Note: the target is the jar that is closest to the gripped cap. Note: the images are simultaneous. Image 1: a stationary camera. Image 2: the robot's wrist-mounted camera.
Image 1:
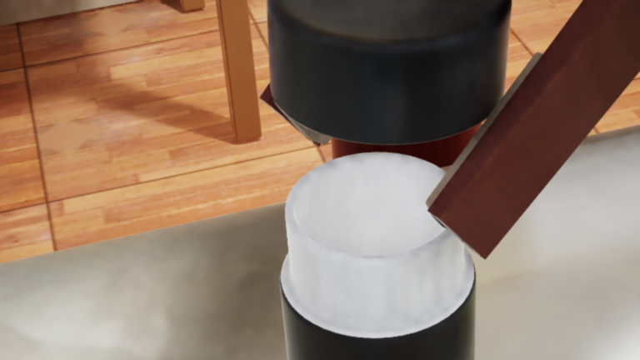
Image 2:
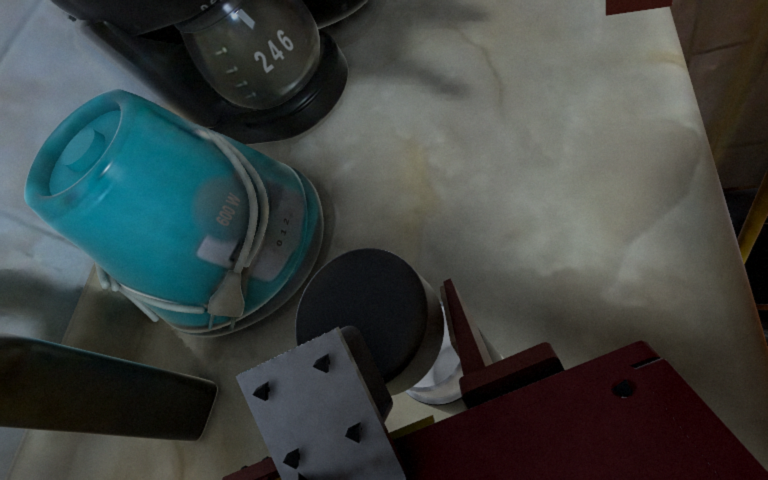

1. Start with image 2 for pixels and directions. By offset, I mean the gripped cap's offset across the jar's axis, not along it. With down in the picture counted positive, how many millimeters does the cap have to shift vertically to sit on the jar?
-2.4 mm
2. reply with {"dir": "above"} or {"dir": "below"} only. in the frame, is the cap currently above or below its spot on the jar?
{"dir": "below"}
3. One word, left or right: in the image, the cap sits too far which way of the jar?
left
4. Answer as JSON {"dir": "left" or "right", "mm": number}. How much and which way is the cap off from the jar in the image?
{"dir": "left", "mm": 4.3}
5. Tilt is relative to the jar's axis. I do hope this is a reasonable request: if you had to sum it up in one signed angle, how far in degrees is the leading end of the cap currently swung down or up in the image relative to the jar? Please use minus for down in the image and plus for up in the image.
+3°
